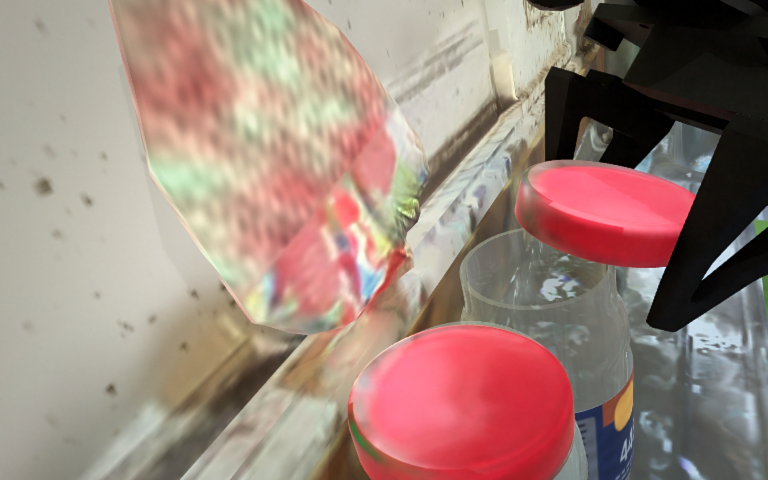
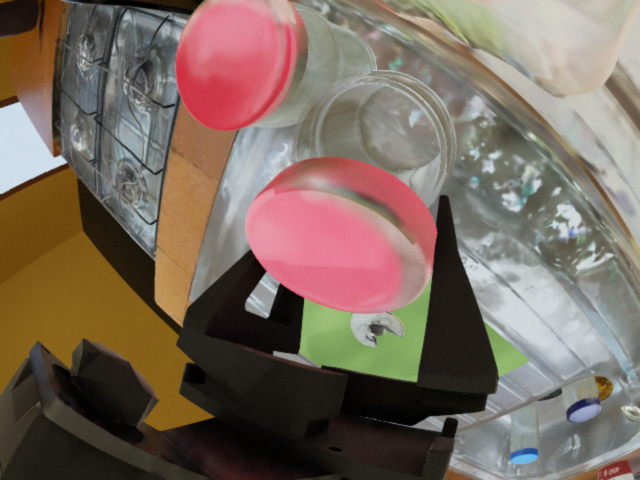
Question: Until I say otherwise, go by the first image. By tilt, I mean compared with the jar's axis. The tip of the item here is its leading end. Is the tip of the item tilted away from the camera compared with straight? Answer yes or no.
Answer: no

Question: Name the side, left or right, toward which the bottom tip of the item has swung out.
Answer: left

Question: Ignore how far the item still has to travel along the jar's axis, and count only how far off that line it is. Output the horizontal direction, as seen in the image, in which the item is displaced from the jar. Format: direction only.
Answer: right

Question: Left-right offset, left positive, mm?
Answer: -27.1 mm

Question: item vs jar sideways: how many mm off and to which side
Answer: 27.1 mm, right
